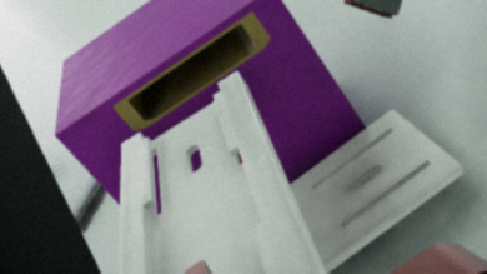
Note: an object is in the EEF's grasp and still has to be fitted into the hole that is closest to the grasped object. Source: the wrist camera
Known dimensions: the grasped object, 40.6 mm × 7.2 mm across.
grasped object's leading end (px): (184, 115)
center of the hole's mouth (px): (192, 74)
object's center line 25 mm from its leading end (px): (191, 157)
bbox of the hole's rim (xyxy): [128, 25, 254, 119]
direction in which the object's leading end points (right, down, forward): [-0.08, -0.34, 0.94]
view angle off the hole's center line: 26°
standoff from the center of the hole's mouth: 22.0 mm
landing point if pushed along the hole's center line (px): (176, 82)
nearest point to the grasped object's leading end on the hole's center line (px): (202, 106)
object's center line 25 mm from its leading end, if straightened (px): (195, 161)
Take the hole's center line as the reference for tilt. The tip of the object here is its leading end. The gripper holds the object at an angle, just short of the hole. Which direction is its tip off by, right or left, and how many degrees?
Right, 2 degrees
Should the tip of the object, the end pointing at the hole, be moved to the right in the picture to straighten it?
No
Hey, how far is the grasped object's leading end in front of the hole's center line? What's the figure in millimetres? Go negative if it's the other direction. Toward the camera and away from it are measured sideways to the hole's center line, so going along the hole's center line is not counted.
-1.3
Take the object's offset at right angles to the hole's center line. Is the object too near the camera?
No
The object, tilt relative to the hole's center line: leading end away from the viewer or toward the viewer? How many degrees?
3° away
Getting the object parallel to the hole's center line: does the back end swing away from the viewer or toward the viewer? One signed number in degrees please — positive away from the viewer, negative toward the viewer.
+3
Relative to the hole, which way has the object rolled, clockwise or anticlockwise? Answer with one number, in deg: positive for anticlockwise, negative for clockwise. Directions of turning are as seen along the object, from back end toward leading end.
-2
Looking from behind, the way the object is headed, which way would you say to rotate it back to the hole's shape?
Counterclockwise.
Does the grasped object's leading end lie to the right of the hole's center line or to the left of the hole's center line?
left
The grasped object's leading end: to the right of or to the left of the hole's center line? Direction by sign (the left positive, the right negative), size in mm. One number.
+5.8
